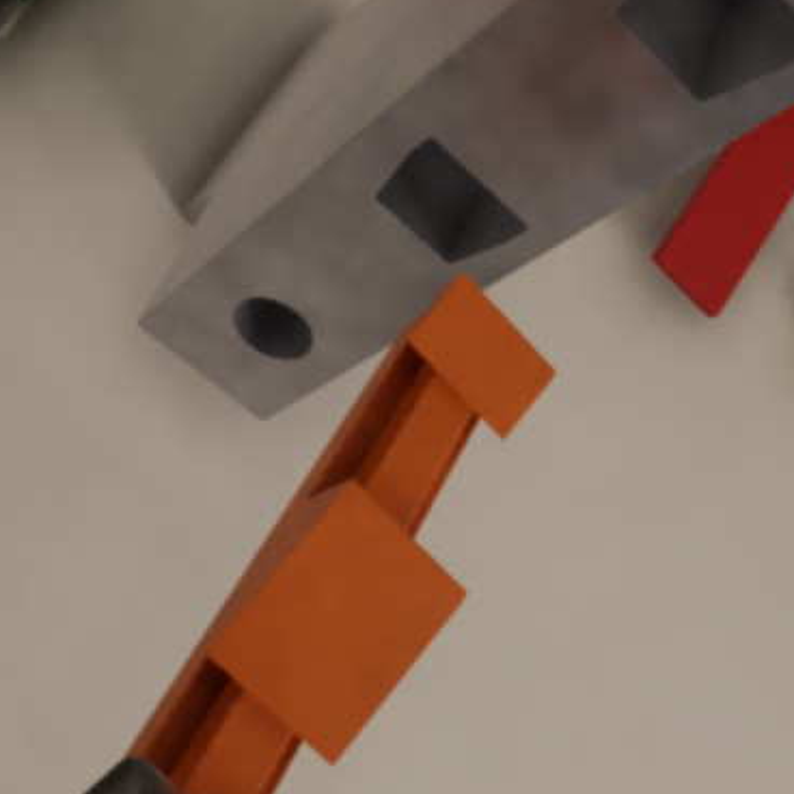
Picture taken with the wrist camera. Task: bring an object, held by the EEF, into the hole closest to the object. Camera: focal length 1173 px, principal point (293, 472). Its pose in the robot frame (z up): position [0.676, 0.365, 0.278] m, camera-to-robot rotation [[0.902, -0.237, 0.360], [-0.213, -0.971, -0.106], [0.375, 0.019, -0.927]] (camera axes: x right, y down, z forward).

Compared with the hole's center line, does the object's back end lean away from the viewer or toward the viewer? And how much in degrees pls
Toward, 4°
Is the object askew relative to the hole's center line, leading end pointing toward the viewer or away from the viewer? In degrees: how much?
Away, 4°
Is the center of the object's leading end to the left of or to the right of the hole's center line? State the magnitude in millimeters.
Right, 11.8 mm
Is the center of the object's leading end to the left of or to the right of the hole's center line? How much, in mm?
Right, 11.8 mm
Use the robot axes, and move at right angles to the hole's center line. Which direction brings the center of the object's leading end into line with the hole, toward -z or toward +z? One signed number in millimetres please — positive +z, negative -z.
-6.3
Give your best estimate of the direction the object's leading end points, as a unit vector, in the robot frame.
[0.78, 0.50, -0.38]
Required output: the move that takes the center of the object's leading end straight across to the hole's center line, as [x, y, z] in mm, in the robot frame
[-8.4, 5.6, -6.3]
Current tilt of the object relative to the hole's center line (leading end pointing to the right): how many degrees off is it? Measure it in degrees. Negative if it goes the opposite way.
+7
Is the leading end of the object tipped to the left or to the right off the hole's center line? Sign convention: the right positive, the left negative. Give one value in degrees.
+7
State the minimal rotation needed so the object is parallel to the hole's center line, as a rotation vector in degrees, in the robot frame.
[2, 2, 7]
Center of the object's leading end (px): (475, 342)
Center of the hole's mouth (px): (445, 208)
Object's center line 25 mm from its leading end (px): (407, 457)
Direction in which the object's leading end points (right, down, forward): [0.45, -0.68, 0.58]
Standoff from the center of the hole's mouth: 25.4 mm
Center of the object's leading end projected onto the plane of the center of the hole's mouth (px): (518, 227)
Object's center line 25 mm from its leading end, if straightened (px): (424, 474)
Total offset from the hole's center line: 11.9 mm
